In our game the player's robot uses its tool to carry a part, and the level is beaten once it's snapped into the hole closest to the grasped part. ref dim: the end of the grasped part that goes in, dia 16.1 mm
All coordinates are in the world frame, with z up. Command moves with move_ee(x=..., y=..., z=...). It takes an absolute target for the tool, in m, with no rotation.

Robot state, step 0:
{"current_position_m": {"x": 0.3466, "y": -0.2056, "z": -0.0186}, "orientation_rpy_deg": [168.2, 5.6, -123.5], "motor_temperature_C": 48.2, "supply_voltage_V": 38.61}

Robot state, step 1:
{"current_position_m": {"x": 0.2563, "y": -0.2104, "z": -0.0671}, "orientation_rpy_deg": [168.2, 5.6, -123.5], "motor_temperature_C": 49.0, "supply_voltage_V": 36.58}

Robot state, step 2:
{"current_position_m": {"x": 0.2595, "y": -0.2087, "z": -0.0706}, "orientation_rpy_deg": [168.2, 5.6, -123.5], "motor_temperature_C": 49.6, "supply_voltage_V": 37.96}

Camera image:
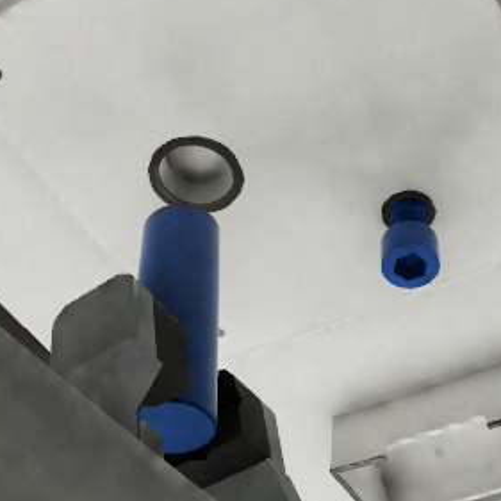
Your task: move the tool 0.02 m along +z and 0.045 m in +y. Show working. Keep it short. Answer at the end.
Now at {"x": 0.2595, "y": -0.2087, "z": -0.0706}
Move by {"x": 0.0000, "y": 0.0450, "z": 0.0200}
x: 0.2595 + 0.0000 = 0.2595
y: -0.2087 + 0.0450 = -0.1637
z: -0.0706 + 0.0200 = -0.0506
=> move_ee(x=0.2595, y=-0.1637, z=-0.0506)

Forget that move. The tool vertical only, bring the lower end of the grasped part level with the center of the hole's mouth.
move_ee(x=0.2595, y=-0.2087, z=-0.0921)

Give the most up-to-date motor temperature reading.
49.6 C

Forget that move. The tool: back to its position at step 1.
move_ee(x=0.2563, y=-0.2104, z=-0.0671)
